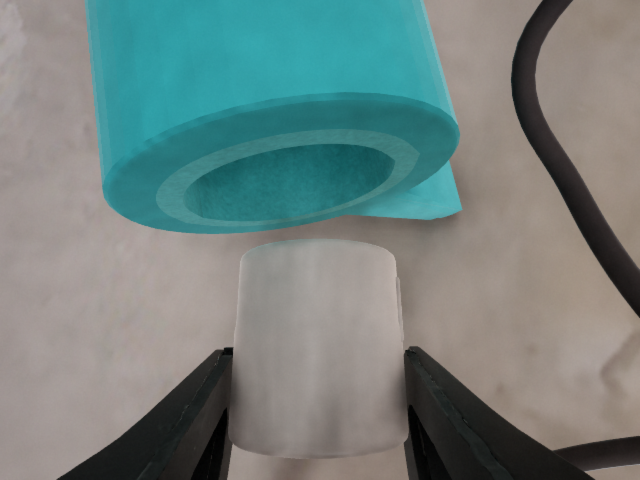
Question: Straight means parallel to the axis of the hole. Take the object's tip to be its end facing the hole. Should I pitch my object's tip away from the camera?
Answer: No.

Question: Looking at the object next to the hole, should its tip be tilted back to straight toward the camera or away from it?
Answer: Its tip should be tilted back toward the camera.

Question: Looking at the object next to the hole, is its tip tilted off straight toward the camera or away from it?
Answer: Its tip is tilted off away from the camera.

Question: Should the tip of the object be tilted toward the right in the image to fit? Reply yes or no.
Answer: no

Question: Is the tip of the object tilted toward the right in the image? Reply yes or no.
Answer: yes

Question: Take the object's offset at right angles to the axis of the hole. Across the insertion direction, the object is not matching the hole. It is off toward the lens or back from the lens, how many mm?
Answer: Back from the lens, 21.5 mm.

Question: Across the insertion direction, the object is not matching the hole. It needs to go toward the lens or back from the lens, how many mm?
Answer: Toward the lens, 21.5 mm.

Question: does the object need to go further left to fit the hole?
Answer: yes

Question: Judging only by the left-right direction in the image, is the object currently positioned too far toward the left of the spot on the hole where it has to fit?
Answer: No
